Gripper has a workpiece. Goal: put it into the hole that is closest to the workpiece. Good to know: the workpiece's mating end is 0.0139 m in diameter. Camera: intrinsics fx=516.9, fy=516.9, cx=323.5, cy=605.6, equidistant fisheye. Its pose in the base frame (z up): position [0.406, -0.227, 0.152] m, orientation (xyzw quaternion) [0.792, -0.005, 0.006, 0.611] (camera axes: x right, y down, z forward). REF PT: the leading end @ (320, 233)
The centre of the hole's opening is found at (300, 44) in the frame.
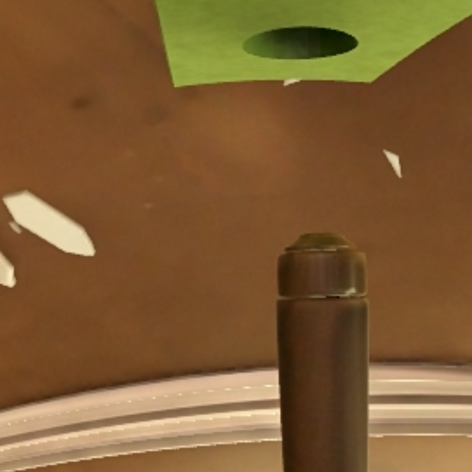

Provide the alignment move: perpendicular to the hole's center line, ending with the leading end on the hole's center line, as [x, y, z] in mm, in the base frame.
[-2.2, 2.1, 3.2]
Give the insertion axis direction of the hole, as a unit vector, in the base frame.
[-0.01, 0.84, -0.55]
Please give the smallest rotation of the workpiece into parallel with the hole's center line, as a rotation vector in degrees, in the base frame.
[6, 0, 0]
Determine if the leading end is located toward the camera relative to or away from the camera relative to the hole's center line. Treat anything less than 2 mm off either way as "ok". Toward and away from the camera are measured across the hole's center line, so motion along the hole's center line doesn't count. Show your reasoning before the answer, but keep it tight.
Leading end at (320, 233), hole at (300, 44)
Gap along the axis ≈ 30.4 mm
Pushed straight in, it lands at (316, 51)
Its miss has a component of 7.6 px away from the camera
Scale that way ≈ 2.01 px/mm
Offset = 7.6 / 2.01 = 3.8 mm
Answer: Away
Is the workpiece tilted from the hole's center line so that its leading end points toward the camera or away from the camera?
Away
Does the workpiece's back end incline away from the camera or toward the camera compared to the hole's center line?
Toward
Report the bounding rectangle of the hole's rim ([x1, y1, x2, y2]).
[241, 26, 357, 59]
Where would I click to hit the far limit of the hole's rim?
(301, 59)
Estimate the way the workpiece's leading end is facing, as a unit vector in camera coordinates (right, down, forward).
[-0.02, -0.81, -0.58]
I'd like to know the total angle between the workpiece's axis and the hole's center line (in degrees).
6 degrees
